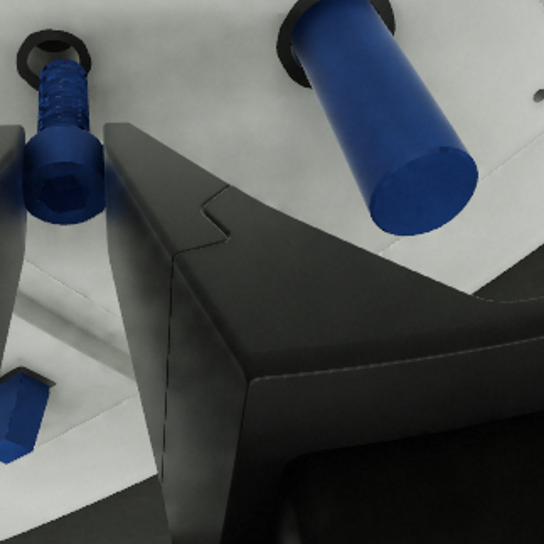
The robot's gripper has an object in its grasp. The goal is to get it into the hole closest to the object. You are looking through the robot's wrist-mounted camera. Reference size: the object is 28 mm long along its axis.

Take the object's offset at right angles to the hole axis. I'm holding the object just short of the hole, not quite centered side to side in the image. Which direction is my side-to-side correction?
Leftward.

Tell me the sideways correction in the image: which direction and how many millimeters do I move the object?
Left, 1.6 mm

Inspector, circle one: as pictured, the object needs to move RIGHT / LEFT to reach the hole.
Left

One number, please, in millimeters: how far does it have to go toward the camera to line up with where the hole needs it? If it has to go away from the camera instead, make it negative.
+2.0 mm

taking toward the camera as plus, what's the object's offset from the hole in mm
-2.0 mm

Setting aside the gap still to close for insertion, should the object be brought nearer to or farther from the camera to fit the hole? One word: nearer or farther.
nearer
